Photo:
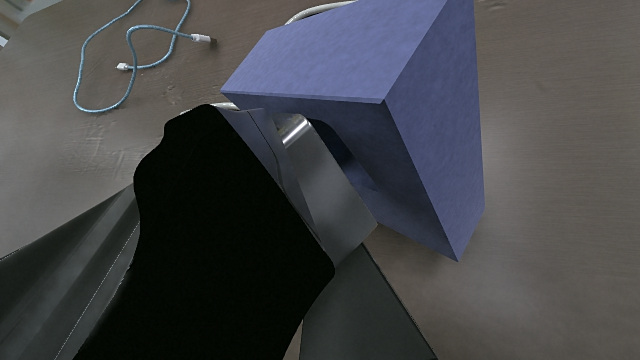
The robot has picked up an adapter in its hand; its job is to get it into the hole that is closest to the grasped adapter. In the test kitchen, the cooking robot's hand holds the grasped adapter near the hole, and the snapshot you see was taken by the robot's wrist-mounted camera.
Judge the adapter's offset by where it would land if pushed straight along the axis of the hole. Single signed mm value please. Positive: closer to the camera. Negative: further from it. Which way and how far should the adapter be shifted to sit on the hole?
-11.6
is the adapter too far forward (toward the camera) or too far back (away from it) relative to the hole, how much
too far forward, 11.6 mm
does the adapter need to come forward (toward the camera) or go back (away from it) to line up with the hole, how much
back, 11.6 mm
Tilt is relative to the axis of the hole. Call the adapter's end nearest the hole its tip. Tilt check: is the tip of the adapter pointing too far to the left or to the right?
right
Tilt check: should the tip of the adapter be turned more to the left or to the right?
left
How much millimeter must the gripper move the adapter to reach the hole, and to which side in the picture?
1.0 mm to the left
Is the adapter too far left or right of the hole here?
right
